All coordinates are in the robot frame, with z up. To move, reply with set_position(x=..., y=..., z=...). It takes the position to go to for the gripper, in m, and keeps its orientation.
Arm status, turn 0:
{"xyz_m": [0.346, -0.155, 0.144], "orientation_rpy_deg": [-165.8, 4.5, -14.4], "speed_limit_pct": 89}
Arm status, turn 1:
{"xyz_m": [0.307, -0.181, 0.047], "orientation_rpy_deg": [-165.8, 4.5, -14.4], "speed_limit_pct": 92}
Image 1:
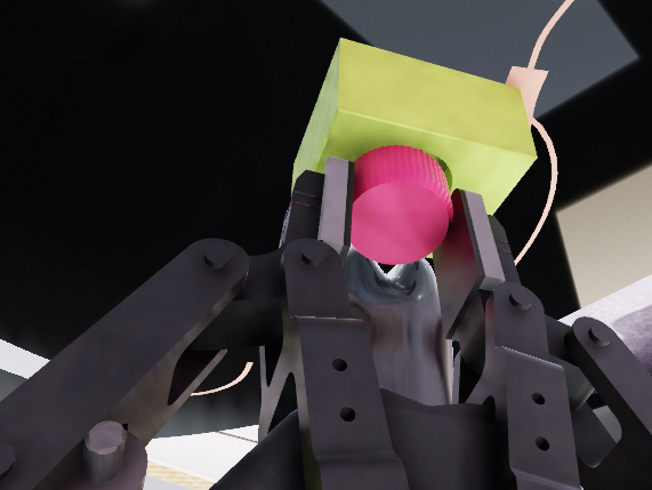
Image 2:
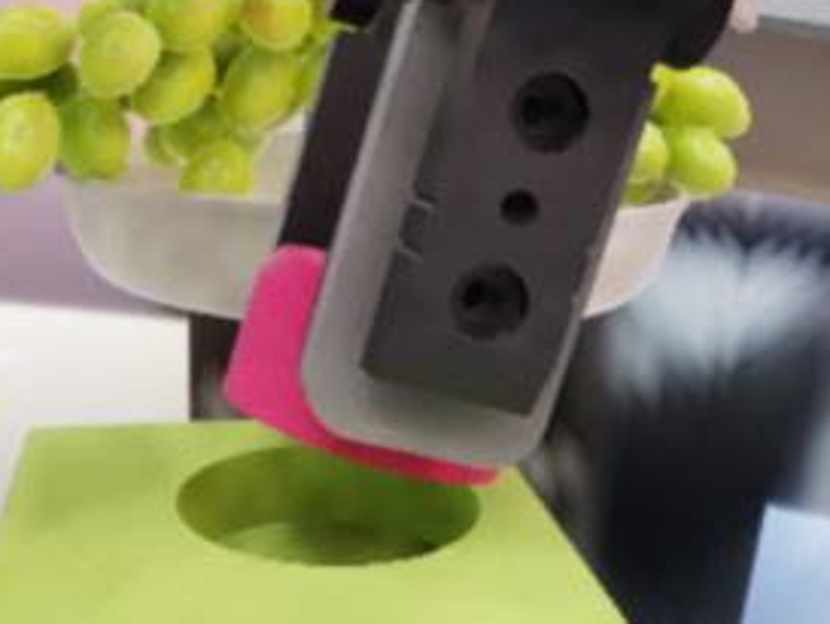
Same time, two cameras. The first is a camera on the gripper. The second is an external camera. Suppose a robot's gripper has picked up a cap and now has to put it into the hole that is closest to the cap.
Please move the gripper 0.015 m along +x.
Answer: set_position(x=0.322, y=-0.181, z=0.047)
